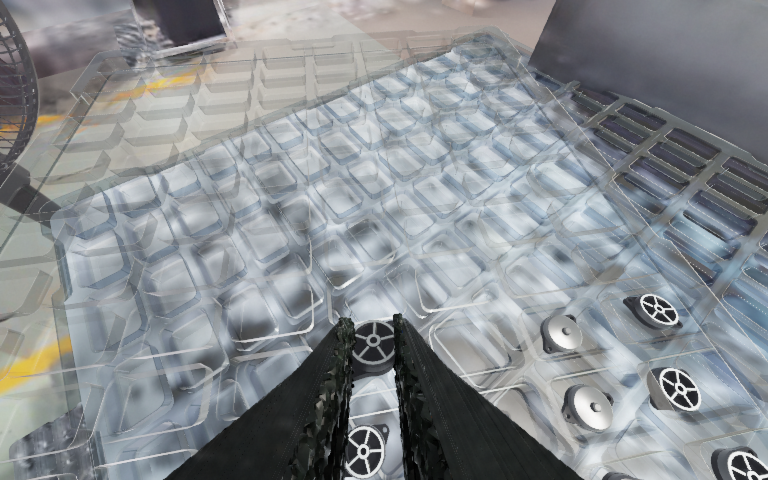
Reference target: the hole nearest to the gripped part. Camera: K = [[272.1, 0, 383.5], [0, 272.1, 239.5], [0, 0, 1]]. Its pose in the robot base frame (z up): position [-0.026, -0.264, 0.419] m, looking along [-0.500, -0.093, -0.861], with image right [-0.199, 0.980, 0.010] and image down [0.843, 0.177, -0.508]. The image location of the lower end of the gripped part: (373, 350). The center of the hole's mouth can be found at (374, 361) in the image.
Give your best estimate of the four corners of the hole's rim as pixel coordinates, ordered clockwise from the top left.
(328, 340), (412, 326), (424, 384), (332, 402)
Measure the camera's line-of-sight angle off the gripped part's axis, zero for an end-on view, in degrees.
31°
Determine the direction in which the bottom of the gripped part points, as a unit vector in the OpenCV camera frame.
[0.01, 0.79, 0.61]
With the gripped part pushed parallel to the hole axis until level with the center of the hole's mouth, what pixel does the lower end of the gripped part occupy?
(375, 361)
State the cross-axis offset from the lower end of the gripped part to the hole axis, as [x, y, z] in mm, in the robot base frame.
[0.1, -0.3, 0.0]
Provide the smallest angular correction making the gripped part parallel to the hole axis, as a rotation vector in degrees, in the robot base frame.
[-5, 21, 0]
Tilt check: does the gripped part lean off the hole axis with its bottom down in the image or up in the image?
Down
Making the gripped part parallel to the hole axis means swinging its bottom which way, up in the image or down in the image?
Up
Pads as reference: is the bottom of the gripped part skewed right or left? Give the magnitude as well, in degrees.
0°
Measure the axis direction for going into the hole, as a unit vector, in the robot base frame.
[0.00, 0.00, -1.00]
